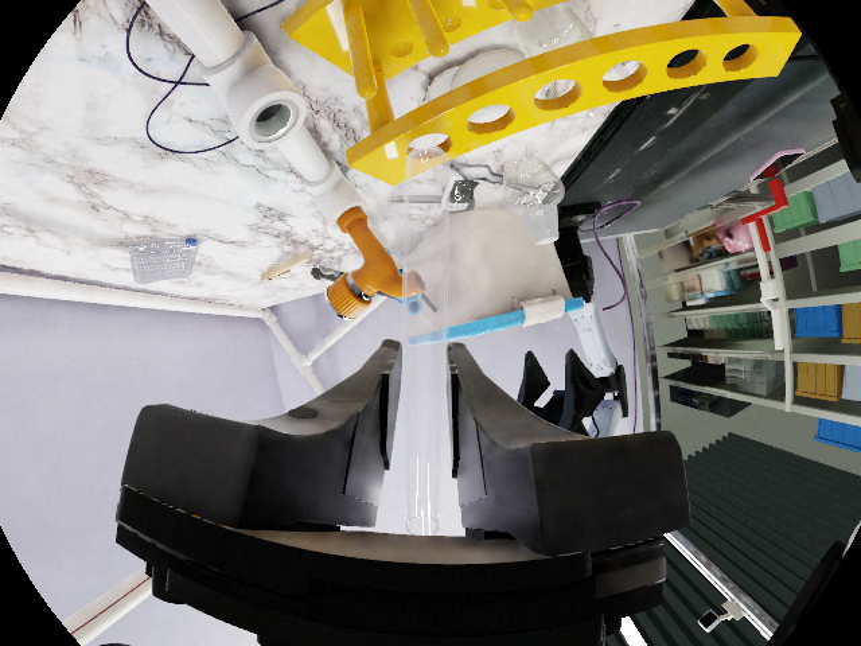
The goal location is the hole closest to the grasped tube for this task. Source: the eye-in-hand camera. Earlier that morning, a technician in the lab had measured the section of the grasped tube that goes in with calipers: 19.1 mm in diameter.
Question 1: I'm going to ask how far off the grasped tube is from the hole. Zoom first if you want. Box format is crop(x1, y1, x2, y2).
crop(350, 60, 560, 270)
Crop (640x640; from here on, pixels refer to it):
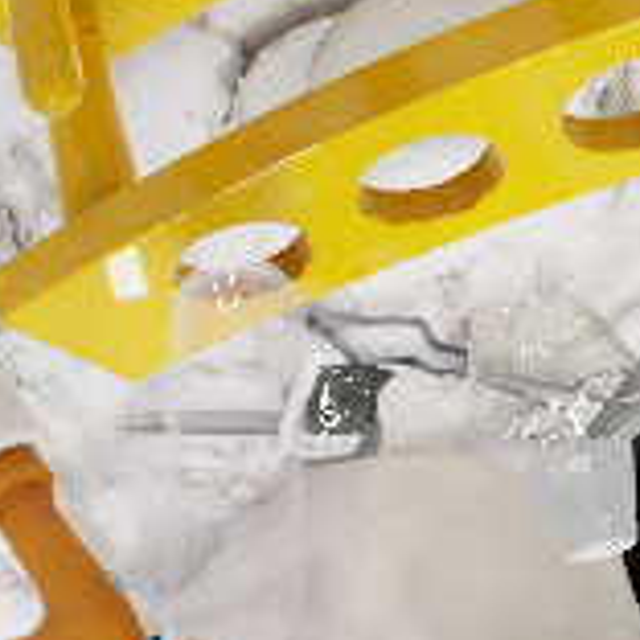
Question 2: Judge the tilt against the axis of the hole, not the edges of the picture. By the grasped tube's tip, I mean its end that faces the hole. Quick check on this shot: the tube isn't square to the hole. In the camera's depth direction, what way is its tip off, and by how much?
Toward the camera, 12°
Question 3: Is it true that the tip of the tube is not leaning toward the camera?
No
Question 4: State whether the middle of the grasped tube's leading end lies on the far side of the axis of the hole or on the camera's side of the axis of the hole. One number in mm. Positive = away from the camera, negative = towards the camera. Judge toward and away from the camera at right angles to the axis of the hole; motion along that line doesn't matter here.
-9.1
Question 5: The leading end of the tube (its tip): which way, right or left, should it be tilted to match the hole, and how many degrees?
Left, 15°
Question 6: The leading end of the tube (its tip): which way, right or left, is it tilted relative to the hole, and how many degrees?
Right, 15°
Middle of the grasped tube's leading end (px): (238, 260)
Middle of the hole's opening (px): (243, 265)
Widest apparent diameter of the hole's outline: 143 px
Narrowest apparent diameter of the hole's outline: 73 px
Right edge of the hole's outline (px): (313, 249)
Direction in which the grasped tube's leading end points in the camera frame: [0.02, -0.98, -0.19]
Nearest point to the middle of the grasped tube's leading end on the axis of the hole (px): (250, 289)
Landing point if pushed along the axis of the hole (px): (231, 235)
